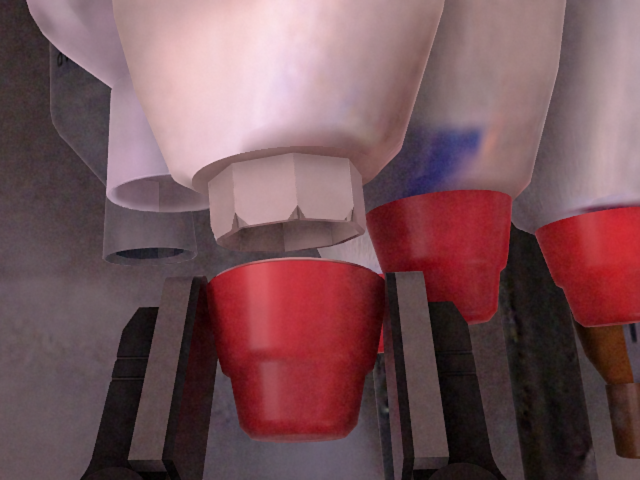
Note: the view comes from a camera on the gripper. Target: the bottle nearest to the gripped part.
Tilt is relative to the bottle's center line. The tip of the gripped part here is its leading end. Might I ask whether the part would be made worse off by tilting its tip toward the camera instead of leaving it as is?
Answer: No
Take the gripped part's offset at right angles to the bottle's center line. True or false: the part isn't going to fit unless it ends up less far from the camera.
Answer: True
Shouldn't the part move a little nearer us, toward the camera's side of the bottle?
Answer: Yes
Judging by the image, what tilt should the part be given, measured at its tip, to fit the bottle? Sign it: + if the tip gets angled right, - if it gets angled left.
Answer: -4°
